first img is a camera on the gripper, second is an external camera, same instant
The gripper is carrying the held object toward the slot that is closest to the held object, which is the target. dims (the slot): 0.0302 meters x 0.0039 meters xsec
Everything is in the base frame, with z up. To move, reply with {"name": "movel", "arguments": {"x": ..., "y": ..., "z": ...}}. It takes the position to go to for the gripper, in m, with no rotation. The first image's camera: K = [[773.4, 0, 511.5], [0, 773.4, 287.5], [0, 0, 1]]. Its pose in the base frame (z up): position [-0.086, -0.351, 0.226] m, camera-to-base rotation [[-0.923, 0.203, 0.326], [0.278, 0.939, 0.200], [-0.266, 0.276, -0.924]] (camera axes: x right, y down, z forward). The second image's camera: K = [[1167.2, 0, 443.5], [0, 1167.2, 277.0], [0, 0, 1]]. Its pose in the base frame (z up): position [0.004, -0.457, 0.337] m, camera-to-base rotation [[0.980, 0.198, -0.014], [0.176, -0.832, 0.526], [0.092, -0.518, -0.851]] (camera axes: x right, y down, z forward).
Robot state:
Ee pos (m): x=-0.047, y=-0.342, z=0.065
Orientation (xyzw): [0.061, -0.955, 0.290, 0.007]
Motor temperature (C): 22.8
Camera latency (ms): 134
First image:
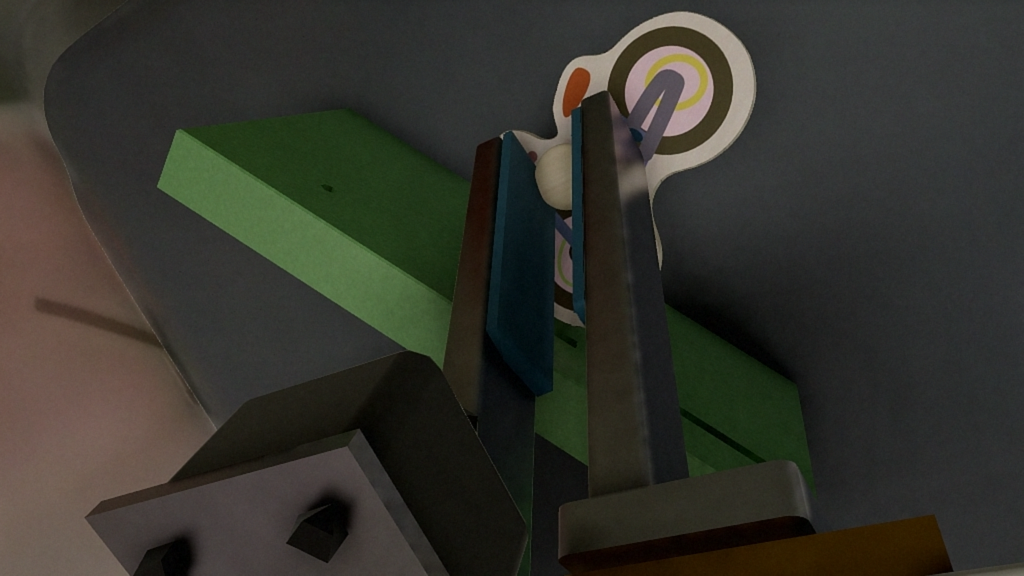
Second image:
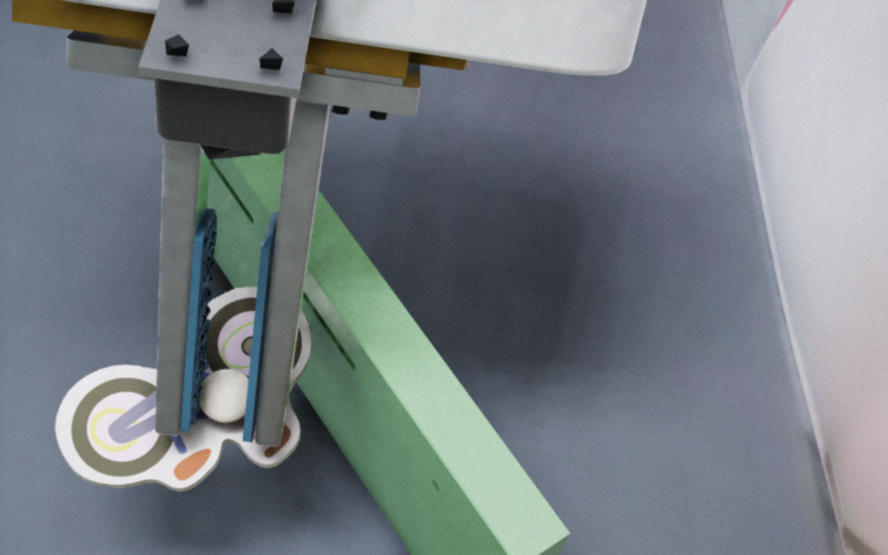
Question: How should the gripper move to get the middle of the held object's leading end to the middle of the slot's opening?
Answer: {"name": "movel", "arguments": {"x": -0.040, "y": -0.345, "z": 0.067}}

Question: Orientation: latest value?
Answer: [0.061, -0.955, 0.290, 0.007]
